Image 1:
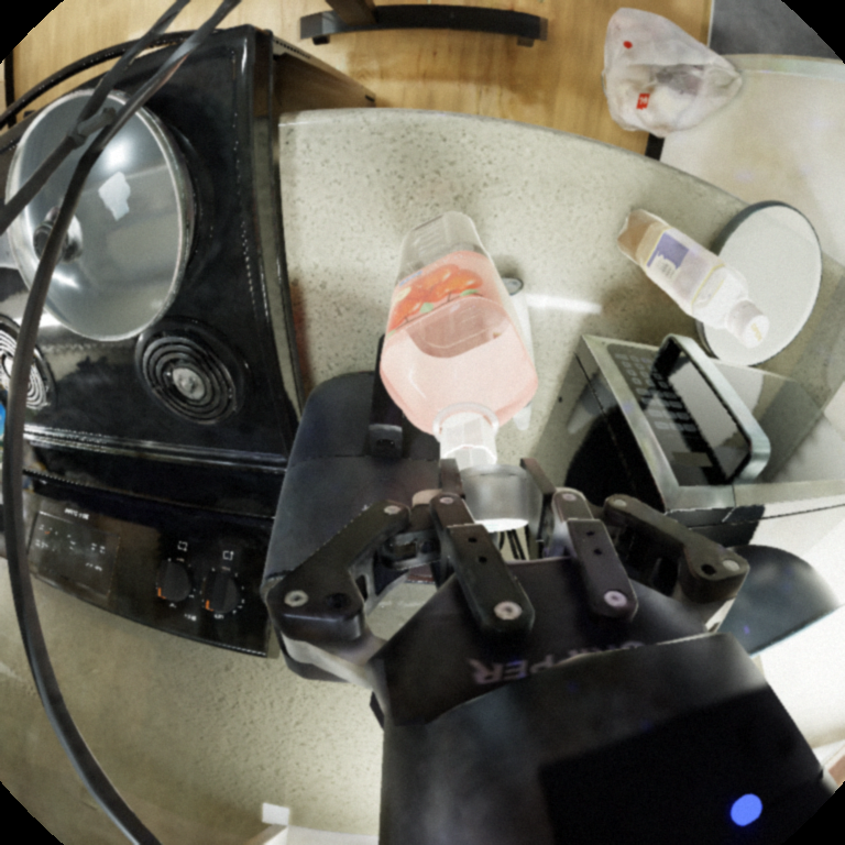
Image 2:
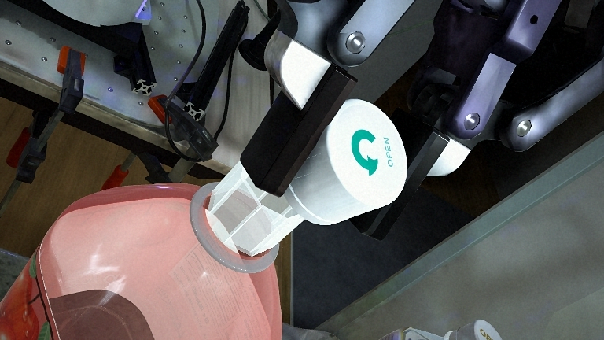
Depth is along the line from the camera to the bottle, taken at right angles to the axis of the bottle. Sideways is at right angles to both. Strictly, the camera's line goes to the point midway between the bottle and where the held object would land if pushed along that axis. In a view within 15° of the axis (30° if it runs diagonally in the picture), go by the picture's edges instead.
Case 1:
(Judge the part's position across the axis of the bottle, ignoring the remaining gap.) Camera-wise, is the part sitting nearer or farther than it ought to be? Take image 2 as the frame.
farther
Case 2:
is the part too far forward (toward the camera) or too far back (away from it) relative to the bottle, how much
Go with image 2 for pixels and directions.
too far back, 7.0 mm
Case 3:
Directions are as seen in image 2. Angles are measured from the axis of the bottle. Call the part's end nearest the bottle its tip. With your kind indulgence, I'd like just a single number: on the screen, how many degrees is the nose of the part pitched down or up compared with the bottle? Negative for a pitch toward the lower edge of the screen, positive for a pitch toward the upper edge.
+13°
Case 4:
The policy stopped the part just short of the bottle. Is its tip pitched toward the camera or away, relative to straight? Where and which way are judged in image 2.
Its tip is pitched away from the camera.
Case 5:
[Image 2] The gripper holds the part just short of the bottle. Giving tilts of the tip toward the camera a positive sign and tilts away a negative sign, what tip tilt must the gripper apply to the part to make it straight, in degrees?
+16°
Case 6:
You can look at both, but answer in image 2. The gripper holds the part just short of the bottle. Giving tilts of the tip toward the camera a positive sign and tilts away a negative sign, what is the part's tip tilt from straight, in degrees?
-16°
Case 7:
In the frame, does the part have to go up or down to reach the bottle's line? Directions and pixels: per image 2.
It has to go up in the frame.
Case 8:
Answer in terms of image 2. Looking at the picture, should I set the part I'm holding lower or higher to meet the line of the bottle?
higher
